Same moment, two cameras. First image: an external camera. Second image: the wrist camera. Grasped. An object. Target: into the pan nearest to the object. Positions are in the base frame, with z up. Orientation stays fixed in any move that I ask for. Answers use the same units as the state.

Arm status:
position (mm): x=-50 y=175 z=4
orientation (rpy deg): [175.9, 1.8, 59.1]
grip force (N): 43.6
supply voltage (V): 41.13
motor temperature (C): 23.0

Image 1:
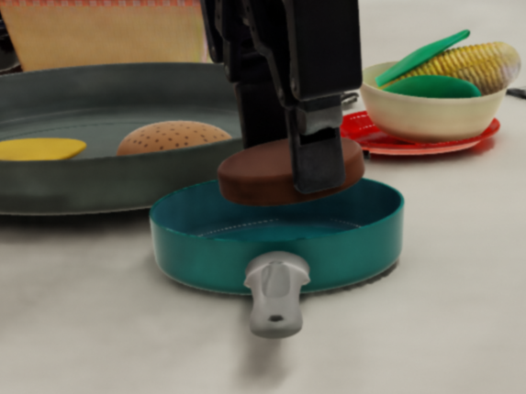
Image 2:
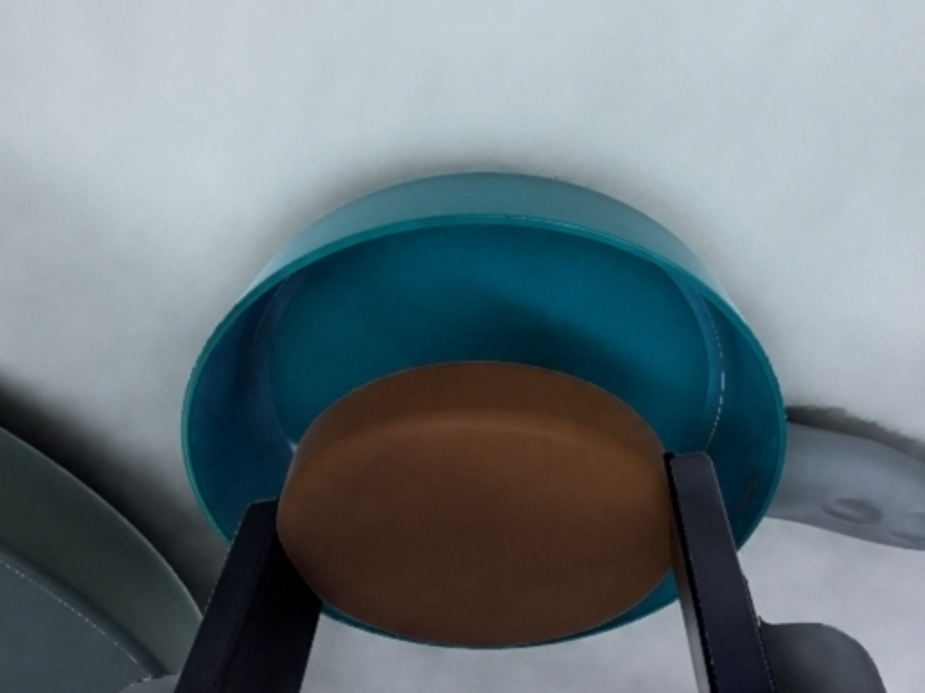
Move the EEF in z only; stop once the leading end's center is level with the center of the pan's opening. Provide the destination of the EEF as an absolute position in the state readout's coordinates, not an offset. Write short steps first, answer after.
Now at x=-50 y=175 z=4
Move by x=0 y=0 z=-8
x: -50 + 0 = -50
y: 175 + 0 = 175
z: 4 - 8 = -4
Final answer: x=-50 y=175 z=-4
